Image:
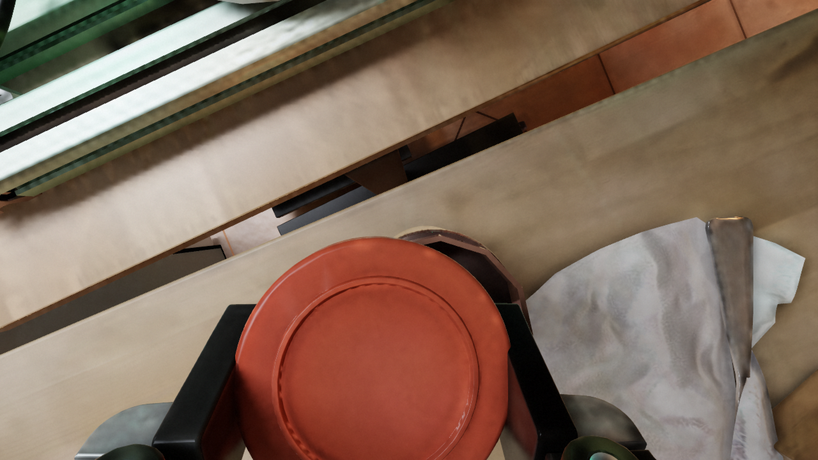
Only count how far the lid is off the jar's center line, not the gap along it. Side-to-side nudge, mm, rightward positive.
15.2 mm

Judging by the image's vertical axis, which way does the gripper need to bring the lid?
Up

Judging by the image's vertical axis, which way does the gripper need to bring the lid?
Up

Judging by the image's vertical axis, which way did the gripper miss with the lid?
Down

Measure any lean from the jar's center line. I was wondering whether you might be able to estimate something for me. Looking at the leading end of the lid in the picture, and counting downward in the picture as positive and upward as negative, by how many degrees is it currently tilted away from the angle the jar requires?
+4°

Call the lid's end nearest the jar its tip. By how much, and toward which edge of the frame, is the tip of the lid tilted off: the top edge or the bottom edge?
4° toward the bottom edge

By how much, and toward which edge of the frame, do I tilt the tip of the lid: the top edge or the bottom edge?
4° toward the top edge

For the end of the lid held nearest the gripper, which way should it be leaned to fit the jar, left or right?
left

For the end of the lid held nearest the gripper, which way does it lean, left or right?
right

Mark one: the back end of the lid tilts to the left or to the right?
right
